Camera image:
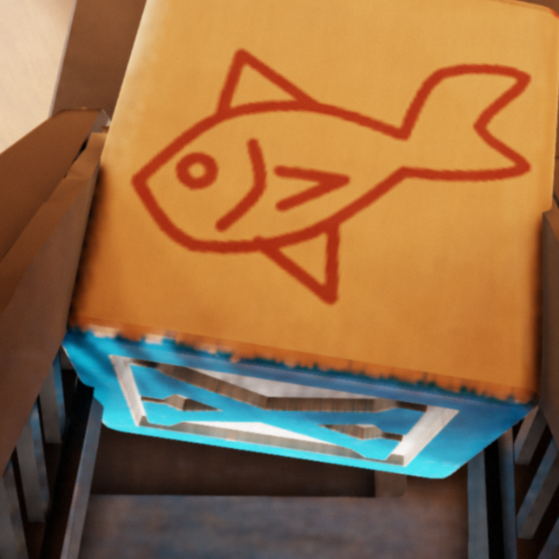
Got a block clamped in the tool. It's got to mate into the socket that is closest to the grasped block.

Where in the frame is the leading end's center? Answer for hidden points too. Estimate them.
(306, 292)

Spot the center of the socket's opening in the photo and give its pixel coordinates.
(244, 339)

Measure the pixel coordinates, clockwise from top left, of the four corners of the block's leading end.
(181, 122), (477, 177), (446, 482), (102, 430)

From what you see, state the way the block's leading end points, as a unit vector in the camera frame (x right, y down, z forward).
[-0.18, 0.42, 0.89]

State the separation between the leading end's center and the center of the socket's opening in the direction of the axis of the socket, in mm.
9.8

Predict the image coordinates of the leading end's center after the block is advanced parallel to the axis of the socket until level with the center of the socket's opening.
(296, 343)

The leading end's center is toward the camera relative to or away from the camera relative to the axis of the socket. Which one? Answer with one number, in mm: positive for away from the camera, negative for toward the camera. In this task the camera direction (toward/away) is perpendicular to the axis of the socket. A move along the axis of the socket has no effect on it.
+0.3

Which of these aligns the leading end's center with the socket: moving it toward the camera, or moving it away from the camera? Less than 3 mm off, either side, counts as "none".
none

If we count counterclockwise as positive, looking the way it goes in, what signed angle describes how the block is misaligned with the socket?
-8°

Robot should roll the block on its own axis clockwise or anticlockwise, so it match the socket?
anticlockwise

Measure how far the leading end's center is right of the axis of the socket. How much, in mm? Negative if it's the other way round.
+5.2

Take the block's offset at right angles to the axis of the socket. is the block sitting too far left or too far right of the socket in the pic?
too far right

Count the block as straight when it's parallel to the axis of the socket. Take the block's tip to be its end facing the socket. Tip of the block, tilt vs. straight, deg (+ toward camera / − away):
-12°

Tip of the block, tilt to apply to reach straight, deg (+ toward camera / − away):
12°

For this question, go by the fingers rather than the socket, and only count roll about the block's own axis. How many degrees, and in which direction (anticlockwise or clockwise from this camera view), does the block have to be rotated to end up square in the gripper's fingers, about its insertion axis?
6°, anticlockwise

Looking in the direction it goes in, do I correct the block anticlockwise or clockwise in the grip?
anticlockwise
